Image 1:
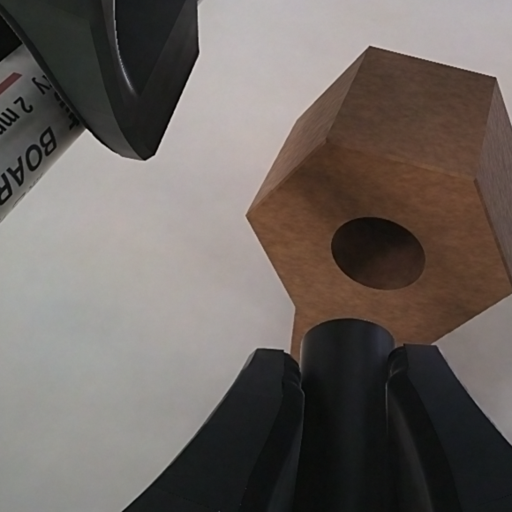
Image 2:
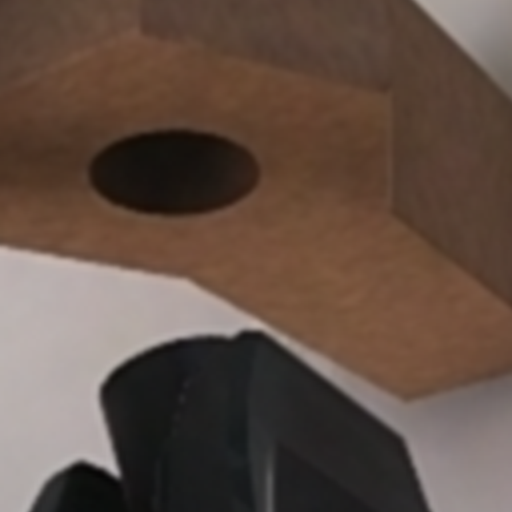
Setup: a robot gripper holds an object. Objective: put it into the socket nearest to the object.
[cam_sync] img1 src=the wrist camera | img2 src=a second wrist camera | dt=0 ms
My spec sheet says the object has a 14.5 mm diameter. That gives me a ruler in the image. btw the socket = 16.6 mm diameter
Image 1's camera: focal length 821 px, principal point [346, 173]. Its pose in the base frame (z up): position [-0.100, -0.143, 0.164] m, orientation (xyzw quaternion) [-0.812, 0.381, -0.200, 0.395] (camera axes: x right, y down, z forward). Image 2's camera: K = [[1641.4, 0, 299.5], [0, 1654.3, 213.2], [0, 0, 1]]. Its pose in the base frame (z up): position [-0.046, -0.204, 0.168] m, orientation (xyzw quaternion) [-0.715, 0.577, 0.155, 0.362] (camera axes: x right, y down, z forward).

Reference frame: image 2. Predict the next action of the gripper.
Swing the object's tail end 15 degrees left and 4 degrees farther from the camera, pivoting on its leading end. Then push it straight in.
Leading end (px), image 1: [348, 344]
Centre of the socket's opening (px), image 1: [377, 254]
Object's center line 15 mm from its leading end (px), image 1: [347, 436]
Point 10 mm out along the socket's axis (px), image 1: [364, 295]
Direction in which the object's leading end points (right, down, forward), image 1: [0.01, -0.70, 0.71]
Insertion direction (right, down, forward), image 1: [0.24, -0.59, 0.77]
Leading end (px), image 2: [175, 375]
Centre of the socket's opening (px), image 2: [174, 175]
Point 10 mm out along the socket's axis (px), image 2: [175, 268]
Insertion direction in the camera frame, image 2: [-0.04, -0.88, 0.47]
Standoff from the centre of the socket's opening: 20.9 mm
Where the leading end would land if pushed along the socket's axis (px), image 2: [173, 174]
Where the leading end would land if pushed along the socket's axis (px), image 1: [377, 254]
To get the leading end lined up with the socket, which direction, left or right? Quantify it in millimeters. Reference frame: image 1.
0.1 mm right
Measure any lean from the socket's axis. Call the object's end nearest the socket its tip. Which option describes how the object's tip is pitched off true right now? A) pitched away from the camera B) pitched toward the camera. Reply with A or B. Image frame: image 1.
B
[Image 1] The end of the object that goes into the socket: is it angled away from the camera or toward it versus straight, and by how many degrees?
Toward the camera, 5°
